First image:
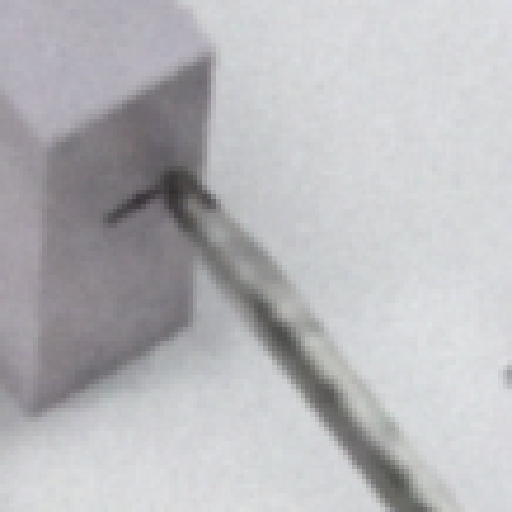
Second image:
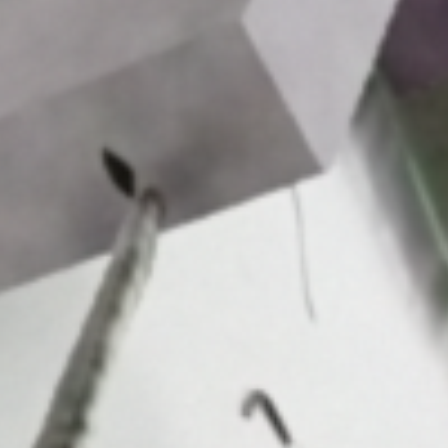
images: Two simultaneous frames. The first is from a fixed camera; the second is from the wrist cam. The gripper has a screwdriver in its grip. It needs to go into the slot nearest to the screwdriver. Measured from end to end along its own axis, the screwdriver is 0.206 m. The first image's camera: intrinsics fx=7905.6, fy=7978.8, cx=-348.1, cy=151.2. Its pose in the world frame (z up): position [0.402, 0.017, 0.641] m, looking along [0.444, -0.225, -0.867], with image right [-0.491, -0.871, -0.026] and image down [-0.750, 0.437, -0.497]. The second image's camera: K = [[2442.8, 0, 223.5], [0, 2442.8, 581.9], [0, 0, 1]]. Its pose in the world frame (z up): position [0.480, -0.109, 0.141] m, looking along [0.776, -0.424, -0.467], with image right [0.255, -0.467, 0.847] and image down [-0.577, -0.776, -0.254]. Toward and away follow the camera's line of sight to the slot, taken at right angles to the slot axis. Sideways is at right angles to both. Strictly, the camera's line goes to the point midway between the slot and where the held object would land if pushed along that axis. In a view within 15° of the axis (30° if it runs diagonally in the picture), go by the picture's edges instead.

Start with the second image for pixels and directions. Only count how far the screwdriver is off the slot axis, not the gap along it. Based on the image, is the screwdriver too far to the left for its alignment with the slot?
No
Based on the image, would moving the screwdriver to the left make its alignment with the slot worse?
No
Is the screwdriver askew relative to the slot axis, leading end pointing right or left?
left
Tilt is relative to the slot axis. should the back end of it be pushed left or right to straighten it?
left
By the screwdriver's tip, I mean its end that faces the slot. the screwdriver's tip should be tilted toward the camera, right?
yes
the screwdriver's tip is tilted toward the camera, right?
no
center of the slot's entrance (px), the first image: (134, 204)
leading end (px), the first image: (168, 175)
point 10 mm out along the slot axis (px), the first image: (199, 286)
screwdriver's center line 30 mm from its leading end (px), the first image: (350, 409)
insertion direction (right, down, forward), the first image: [-0.55, -0.72, 0.43]
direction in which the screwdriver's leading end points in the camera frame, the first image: [-0.49, -0.67, 0.56]
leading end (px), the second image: (157, 193)
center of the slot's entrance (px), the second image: (120, 173)
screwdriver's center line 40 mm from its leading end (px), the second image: (87, 384)
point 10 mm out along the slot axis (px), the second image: (94, 225)
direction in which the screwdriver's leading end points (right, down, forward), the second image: [0.13, -0.54, 0.83]
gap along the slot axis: 0.4 mm
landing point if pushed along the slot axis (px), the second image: (158, 191)
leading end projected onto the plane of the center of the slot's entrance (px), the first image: (165, 171)
